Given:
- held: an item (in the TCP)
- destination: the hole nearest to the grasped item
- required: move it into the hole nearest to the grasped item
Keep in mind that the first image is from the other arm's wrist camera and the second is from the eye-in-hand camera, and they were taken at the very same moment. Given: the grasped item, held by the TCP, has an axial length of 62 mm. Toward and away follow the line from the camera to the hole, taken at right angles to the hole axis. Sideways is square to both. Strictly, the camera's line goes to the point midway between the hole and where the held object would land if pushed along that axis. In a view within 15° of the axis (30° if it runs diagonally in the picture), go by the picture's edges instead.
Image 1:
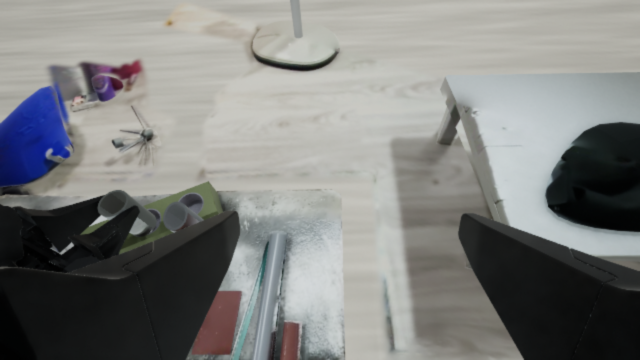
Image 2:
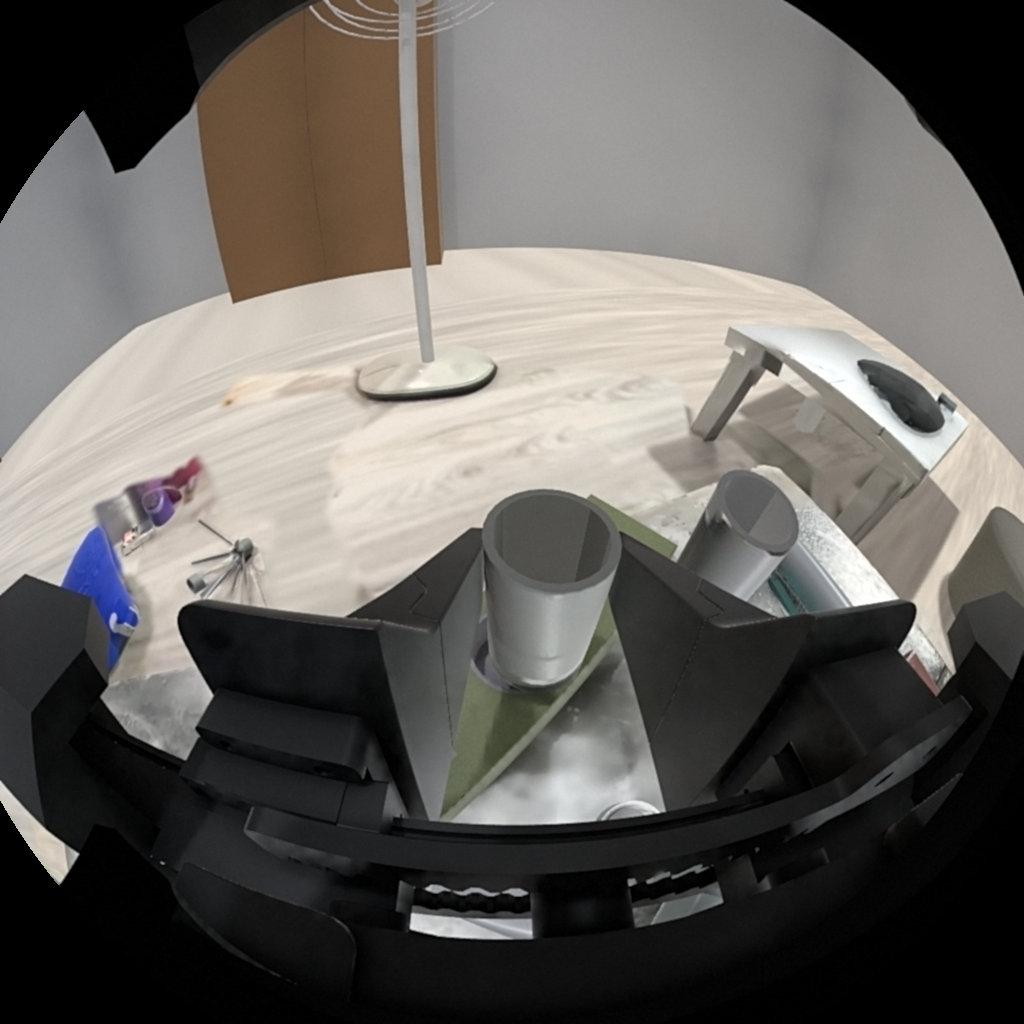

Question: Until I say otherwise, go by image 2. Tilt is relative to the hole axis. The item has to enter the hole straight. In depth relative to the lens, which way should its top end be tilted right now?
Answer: Toward the lens
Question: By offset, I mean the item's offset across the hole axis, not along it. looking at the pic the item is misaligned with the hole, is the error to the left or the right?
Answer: to the right
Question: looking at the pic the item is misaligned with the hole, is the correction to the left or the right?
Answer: to the left
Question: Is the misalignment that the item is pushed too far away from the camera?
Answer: No
